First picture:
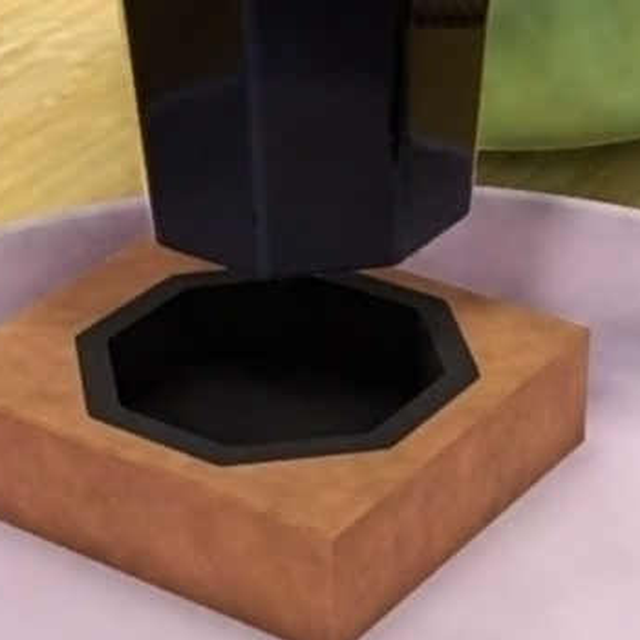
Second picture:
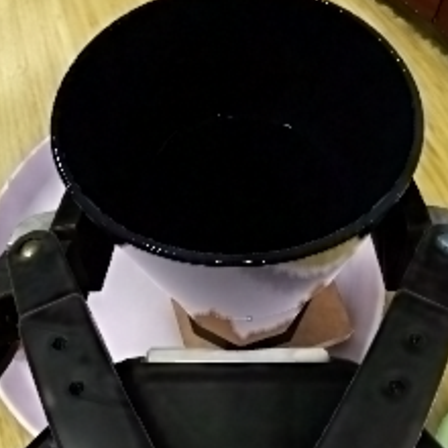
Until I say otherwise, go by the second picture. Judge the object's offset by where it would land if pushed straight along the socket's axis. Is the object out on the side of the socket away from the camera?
No
